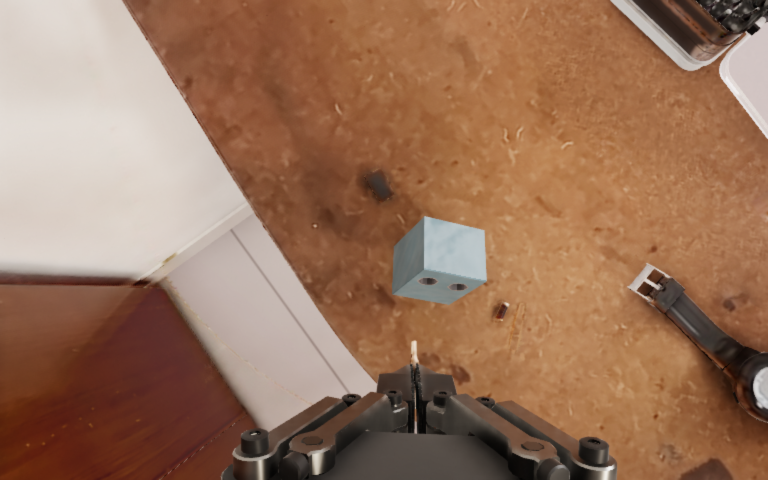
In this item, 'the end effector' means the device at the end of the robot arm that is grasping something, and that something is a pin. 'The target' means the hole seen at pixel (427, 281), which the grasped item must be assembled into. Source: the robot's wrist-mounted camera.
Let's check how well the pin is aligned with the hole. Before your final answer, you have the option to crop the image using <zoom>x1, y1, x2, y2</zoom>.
<zoom>360, 260, 510, 410</zoom>
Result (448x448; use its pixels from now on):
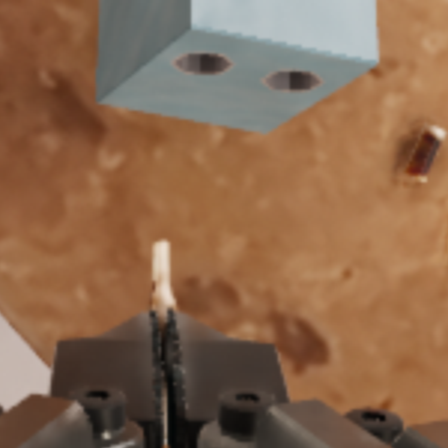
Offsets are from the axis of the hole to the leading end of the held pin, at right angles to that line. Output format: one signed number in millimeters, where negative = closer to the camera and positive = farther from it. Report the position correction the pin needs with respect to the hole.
2.2
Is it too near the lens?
Yes
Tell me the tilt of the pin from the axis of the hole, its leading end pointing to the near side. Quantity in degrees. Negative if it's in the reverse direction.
+2
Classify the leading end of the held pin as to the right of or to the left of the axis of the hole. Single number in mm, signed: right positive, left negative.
-6.0
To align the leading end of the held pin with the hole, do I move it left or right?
right
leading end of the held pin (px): (161, 243)
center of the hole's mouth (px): (202, 63)
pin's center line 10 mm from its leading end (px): (161, 309)
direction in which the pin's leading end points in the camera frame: [0.03, -0.91, 0.42]
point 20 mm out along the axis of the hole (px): (201, 184)
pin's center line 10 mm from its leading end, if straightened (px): (160, 309)
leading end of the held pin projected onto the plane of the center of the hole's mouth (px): (165, 58)
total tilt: 2 degrees
